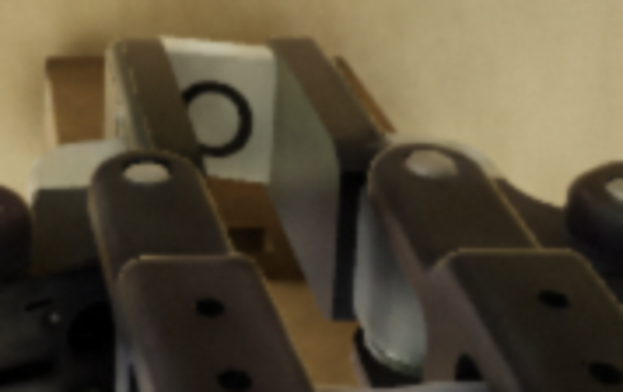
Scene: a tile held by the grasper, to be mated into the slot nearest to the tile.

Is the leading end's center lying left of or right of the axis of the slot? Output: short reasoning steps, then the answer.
Leading end at (211, 170), slot at (197, 239)
Gap along the axis ≈ 8.6 mm
Pushed straight in, it lands at (207, 223)
Its miss has a component of 9.3 px right
Scale that way ≈ 7.15 px/mm
Offset = 9.3 / 7.15 = 1.3 mm
Answer: right
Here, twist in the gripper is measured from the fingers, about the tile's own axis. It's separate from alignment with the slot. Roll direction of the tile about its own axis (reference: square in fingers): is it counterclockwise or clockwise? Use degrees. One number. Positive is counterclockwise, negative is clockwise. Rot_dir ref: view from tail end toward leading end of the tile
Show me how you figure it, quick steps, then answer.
Across its leading end, its midline runs from (145, 161) to (278, 179)
Square in the fingers, that would run from (144, 171) to (277, 169)
So it's rolled about 17° clockwise
Answer: -17
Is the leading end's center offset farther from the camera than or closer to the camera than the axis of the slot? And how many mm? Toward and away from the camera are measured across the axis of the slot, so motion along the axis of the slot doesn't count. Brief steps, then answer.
Leading end at (211, 170), slot at (197, 239)
Gap along the axis ≈ 8.6 mm
Pushed straight in, it lands at (207, 223)
Its miss has a component of 16.8 px farther from the camera
Scale that way ≈ 3.62 px/mm
Offset = 16.8 / 3.62 = 4.6 mm
Answer: farther, 4.6 mm
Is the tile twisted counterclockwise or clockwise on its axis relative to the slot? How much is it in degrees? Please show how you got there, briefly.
Across its leading end, its midline runs from (145, 161) to (278, 179)
Matched to the slot, that would run from (144, 171) to (277, 169)
So it's rolled about 17° clockwise
Answer: clockwise, 17°
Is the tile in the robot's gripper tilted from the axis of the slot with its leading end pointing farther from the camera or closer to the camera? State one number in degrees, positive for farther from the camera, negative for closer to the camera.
1
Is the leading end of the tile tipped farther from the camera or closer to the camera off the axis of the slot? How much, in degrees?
farther, 1°
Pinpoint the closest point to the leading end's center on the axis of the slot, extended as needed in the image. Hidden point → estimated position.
(200, 185)
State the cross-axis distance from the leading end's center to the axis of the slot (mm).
4.8 mm
